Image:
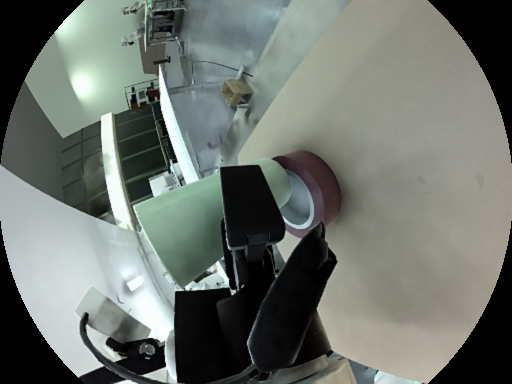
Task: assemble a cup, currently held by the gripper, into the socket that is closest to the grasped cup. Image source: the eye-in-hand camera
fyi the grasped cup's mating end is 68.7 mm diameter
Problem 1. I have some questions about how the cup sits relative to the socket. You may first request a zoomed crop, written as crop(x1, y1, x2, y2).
crop(130, 100, 360, 330)
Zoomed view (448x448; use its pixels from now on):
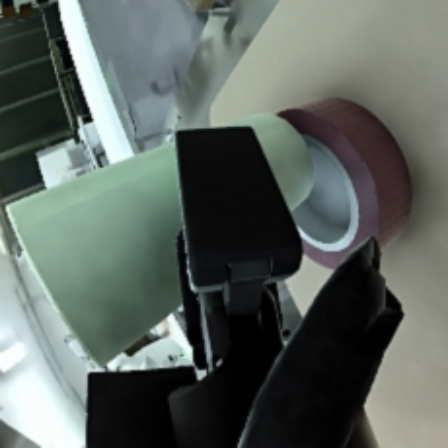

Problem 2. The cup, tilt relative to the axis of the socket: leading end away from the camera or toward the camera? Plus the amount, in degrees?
8° away

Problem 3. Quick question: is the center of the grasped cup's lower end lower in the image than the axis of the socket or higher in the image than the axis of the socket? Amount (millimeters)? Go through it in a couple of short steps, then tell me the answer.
Leading end at [275, 159], socket at [309, 194]
Gap along the axis ≈ 9.4 mm
Pushed straight in, it lands at [286, 155]
Its miss has a component of 45.9 px up in the image
Scale that way ≈ 1.48 px/mm
Offset = 45.9 / 1.48 = 31.0 mm
Answer: 31.0 mm higher

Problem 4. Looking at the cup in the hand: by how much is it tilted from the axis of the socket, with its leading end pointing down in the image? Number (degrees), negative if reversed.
-6

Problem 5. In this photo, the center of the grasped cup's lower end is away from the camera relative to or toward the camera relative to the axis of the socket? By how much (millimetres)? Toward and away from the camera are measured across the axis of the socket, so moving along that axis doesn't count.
Can't tell exactly from this view: somewhere between 3.0 mm away and 13.0 mm away. A closer look or another angle would help.
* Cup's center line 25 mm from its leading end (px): [249, 174]
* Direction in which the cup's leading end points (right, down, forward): [0.71, -0.41, 0.58]
